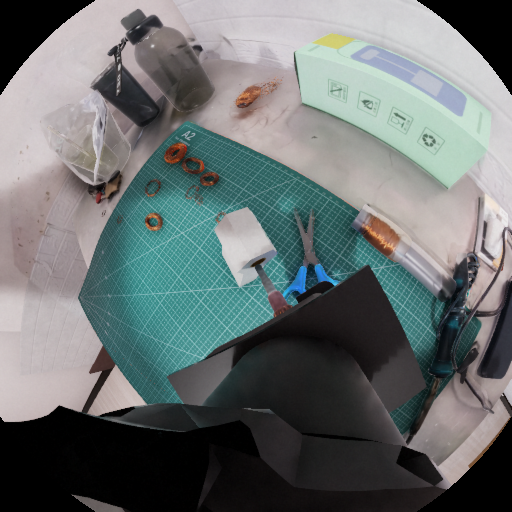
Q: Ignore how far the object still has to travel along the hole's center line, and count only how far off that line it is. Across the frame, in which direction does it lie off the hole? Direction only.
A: left
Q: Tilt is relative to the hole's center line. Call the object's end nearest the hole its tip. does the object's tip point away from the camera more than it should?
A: yes
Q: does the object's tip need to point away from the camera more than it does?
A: no
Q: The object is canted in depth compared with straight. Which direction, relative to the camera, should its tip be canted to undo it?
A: Toward the camera
